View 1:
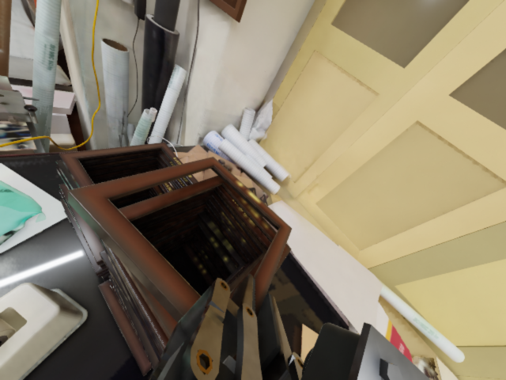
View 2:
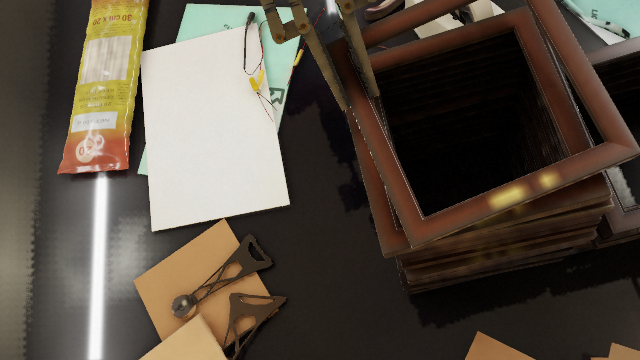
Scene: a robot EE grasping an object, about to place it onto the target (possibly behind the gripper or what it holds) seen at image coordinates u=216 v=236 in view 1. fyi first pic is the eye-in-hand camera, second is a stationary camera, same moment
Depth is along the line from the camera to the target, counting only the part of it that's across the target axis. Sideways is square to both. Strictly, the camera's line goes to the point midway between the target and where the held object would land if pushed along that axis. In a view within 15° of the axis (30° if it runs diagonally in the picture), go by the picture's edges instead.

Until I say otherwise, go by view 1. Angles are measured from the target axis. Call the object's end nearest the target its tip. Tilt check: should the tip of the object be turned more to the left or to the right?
right
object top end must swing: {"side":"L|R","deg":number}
{"side":"L","deg":2}
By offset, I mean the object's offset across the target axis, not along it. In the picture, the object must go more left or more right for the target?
More right
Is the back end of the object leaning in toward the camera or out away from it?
away
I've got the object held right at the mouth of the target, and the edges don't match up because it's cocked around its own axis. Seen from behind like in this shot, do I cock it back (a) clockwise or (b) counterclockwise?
a
